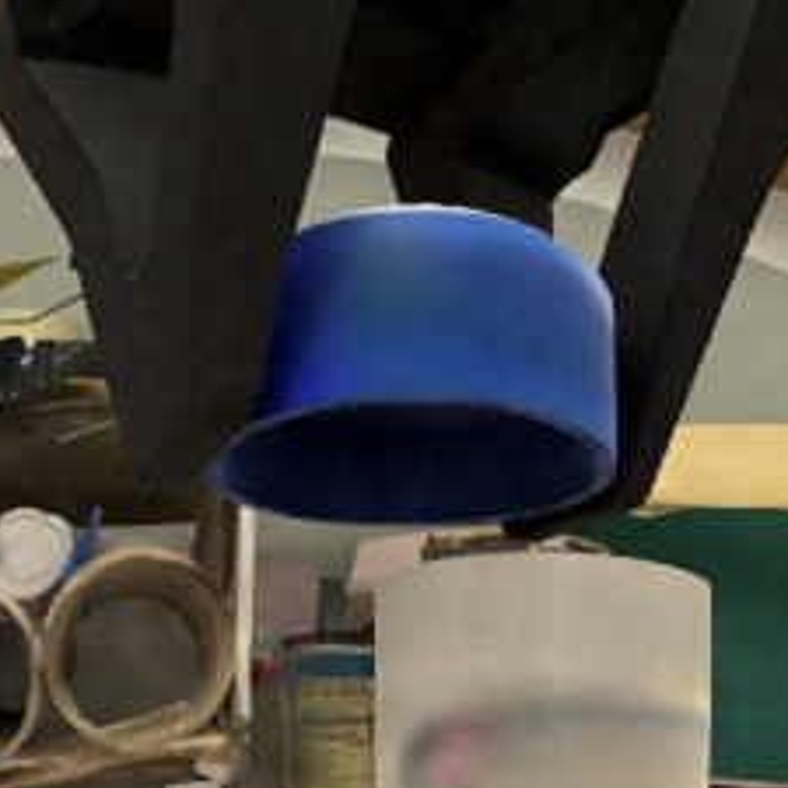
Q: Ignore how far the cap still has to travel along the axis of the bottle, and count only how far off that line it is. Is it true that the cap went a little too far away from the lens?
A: No

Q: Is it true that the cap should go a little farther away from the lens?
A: Yes

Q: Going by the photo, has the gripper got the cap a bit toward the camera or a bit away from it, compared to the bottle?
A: A bit toward the camera, 3.2 mm.

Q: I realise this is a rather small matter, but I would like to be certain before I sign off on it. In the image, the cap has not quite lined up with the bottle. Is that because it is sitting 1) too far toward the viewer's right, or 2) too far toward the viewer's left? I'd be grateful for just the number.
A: 2

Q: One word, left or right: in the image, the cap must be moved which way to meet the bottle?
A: right

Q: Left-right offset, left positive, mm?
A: 9.5 mm
